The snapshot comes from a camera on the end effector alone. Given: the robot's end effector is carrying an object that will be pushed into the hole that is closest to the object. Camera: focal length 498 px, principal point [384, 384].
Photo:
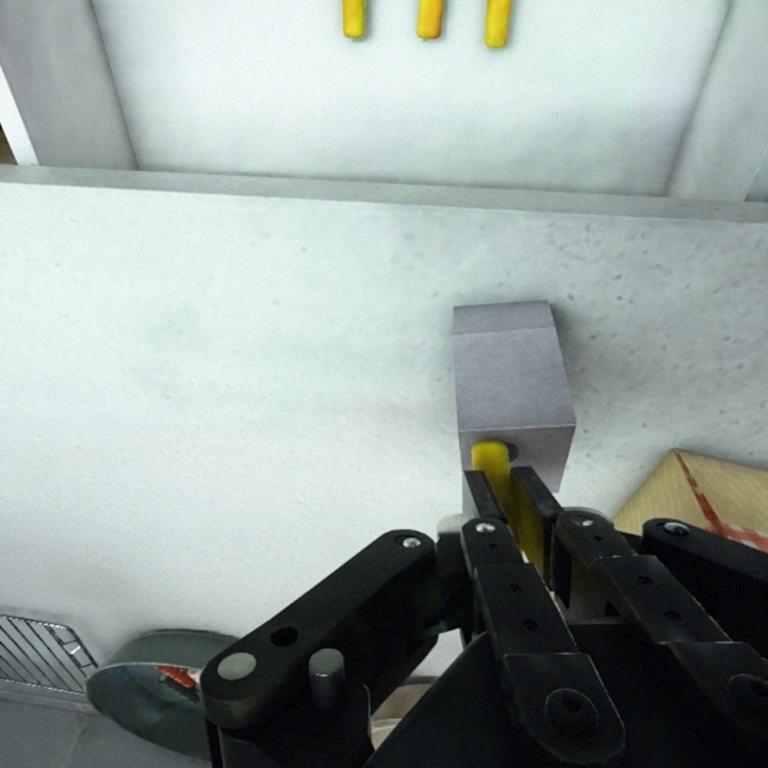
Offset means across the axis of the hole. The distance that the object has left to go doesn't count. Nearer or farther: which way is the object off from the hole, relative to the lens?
Nearer
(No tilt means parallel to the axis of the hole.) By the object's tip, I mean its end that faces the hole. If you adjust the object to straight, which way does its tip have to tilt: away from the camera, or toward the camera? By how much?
Away from the camera, 8 degrees
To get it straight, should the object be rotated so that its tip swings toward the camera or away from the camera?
Away from the camera
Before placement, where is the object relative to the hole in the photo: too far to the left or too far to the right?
It's too far to the left.
